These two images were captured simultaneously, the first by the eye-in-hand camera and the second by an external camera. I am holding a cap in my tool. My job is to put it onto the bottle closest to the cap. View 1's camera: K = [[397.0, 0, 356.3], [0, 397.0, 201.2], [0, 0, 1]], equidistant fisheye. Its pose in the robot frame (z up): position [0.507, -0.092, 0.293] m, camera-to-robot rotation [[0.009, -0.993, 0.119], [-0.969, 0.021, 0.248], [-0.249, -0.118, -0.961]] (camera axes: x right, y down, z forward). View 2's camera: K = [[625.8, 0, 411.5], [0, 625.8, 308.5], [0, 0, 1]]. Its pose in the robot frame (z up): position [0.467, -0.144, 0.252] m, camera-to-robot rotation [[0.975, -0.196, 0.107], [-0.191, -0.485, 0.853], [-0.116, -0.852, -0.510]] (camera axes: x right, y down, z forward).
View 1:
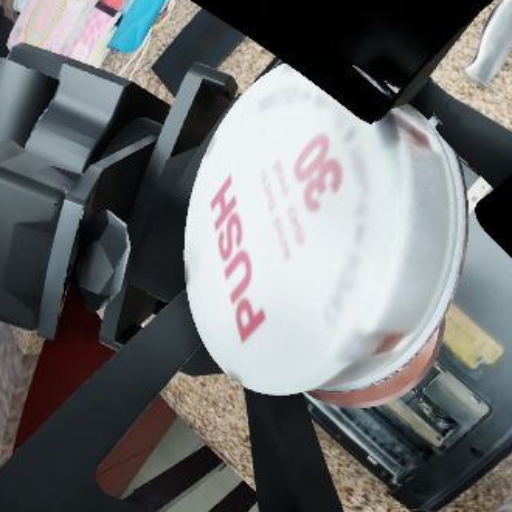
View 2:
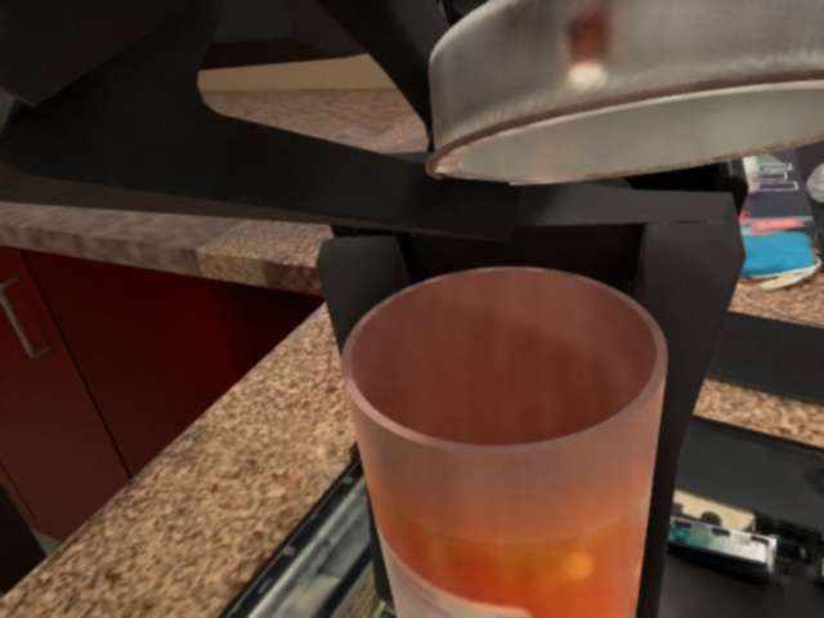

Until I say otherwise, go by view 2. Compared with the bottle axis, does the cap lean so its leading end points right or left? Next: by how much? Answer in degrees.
right, 5°
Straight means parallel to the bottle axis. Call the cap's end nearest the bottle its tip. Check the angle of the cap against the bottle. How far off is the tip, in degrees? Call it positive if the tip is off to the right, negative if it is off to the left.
+5°
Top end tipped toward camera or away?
away
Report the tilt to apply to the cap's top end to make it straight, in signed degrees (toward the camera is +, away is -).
+27°
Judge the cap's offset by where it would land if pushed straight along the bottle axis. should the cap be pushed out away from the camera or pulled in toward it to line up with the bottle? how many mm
pulled in toward the camera, 5.8 mm
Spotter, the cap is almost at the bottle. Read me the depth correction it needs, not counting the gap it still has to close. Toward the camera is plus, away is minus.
+5.8 mm
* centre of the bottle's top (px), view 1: [346, 318]
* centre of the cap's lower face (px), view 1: [320, 230]
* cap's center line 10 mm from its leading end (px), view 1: [278, 221]
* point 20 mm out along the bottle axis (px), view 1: [319, 333]
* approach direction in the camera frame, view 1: [0.25, 0.12, 0.96]
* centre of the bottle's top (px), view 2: [497, 340]
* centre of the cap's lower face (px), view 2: [645, 149]
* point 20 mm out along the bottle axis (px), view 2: [491, 222]
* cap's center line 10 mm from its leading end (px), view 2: [640, 73]
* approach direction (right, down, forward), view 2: [0.12, 0.85, 0.51]
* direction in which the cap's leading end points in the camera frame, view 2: [0.09, 0.99, 0.06]
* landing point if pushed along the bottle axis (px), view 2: [632, 322]
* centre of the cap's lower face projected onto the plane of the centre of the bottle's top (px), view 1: [357, 235]
